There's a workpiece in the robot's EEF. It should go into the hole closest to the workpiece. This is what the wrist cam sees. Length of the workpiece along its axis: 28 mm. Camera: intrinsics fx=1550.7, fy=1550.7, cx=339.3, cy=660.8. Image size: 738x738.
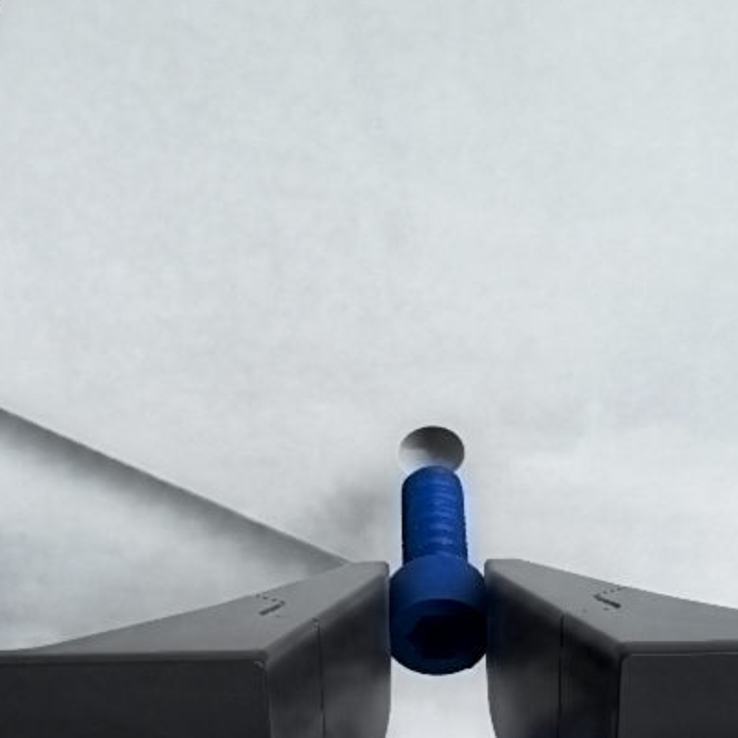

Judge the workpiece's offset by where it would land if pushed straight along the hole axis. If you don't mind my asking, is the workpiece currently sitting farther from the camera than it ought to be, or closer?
closer
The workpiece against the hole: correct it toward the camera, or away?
away
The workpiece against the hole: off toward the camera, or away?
toward the camera
